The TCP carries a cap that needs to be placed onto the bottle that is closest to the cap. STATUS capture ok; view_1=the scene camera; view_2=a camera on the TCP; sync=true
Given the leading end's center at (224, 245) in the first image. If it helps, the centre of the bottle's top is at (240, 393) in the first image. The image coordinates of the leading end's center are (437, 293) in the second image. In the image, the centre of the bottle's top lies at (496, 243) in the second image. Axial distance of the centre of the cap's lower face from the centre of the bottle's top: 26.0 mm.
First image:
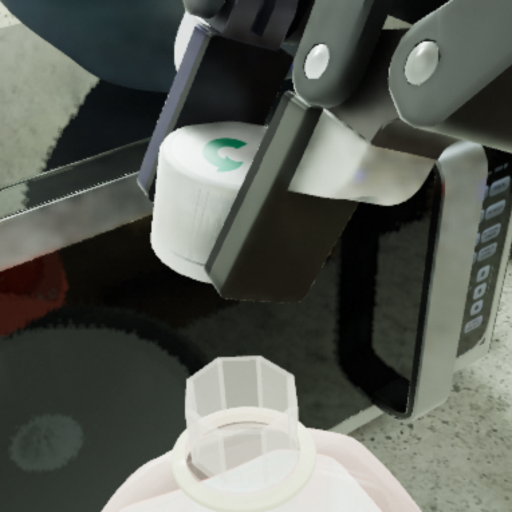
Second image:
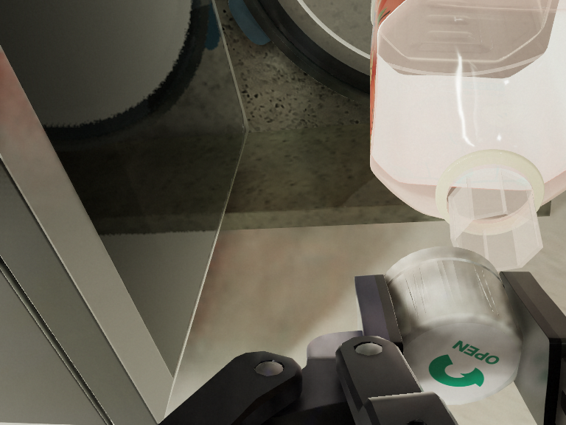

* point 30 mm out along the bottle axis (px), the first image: (232, 280)
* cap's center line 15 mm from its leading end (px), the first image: (232, 185)
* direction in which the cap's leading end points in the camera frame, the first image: [-0.04, 0.77, 0.64]
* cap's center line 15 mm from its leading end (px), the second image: (447, 337)
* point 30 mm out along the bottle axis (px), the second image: (507, 328)
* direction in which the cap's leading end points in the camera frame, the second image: [0.02, -0.58, 0.81]
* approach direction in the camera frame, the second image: [0.14, -0.68, 0.72]
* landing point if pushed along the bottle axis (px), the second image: (434, 222)
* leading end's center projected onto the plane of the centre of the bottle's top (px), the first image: (231, 337)
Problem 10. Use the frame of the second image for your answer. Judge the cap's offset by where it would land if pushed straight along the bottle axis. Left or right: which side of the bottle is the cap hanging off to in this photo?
left
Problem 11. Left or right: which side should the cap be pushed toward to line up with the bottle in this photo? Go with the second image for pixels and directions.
right
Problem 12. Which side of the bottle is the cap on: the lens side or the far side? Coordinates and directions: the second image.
the lens side
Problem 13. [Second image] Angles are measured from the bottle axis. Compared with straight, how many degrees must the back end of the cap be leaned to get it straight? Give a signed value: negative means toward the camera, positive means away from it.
+6°
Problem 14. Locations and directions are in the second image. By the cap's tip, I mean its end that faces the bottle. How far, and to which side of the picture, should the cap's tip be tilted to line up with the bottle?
8° to the right
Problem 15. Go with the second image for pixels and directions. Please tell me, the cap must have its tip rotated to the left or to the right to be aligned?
To the right.
